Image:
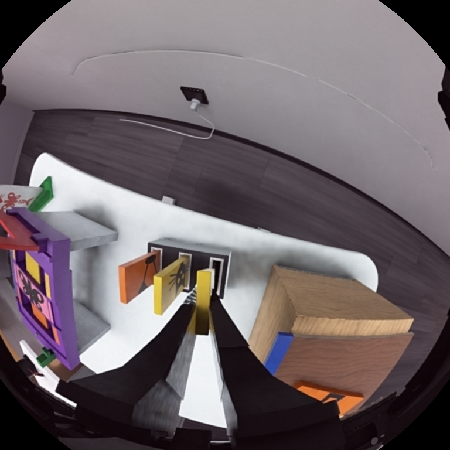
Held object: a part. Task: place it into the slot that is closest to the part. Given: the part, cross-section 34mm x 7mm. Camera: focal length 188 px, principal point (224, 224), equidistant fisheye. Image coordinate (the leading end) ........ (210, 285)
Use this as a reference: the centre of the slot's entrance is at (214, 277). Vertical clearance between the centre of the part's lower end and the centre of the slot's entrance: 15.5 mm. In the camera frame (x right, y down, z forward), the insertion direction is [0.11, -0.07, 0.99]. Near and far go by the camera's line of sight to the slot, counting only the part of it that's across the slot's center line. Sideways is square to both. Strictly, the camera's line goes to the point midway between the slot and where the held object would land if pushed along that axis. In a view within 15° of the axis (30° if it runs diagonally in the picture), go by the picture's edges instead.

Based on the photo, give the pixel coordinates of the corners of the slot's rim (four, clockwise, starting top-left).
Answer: (211, 259), (221, 260), (217, 293), (208, 292)

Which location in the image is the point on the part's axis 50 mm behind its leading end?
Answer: (207, 292)

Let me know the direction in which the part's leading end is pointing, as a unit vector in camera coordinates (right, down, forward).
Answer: [-0.03, 0.22, 0.98]

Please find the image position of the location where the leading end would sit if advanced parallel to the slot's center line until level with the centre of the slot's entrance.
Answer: (213, 280)

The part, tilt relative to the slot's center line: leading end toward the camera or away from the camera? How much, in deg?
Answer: away, 18.6°

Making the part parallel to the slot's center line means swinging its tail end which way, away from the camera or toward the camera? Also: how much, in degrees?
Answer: away, 18.6°

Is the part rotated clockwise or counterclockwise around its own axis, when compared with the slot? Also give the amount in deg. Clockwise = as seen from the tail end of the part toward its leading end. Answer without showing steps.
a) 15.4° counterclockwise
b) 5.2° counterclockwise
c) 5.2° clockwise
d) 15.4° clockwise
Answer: b

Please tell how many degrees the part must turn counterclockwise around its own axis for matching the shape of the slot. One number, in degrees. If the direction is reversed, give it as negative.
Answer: -5.2

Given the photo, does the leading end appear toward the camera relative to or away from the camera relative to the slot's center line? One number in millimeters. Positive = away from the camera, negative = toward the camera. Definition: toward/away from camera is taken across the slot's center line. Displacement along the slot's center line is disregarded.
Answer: 4.3

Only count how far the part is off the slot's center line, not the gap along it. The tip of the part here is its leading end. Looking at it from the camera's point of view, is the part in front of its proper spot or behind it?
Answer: behind
